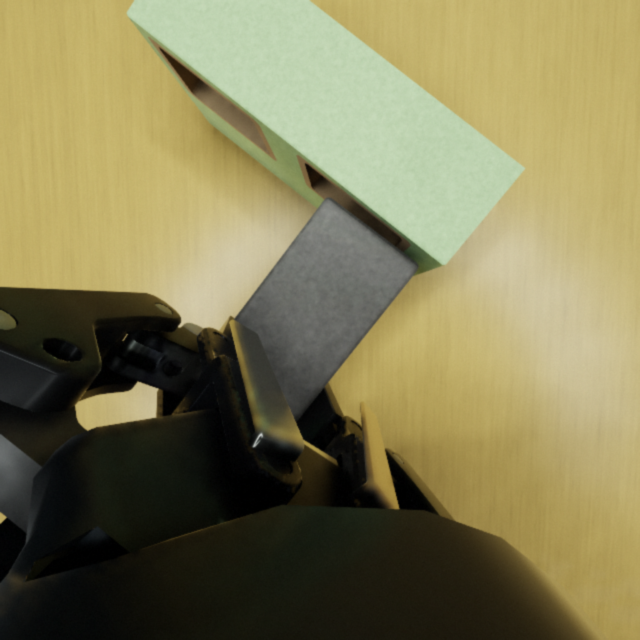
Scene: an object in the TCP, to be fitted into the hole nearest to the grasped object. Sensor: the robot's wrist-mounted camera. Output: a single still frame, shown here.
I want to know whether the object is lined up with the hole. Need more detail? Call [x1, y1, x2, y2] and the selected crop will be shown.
[230, 100, 560, 430]
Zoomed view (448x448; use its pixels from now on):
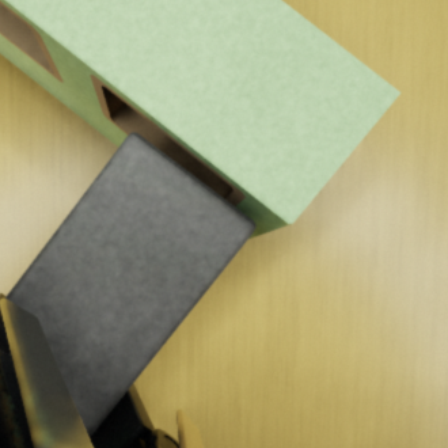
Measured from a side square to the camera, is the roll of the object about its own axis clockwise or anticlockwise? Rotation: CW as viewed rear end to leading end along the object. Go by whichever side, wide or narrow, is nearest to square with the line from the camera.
Anticlockwise
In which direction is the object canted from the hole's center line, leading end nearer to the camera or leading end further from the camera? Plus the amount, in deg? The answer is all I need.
Further, 1°
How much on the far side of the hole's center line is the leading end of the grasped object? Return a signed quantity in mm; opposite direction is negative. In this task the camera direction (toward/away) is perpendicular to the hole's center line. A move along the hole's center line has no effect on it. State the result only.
4.3
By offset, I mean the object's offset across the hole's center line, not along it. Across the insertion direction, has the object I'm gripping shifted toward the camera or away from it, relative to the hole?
It has shifted away from the camera.
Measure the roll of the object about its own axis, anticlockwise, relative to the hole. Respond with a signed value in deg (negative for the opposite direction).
0
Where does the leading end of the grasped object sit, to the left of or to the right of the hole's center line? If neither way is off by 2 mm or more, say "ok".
Right
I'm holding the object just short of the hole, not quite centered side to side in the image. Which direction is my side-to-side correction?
Leftward.
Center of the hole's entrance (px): (166, 150)
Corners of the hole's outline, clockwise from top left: (100, 82), (234, 189), (219, 205), (111, 120)
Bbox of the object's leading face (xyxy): [132, 127, 260, 233]
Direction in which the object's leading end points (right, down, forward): [0.61, -0.79, -0.08]
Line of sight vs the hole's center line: 78°
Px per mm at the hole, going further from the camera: 0.7
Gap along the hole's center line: 2.5 mm
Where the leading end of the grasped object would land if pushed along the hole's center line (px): (196, 179)
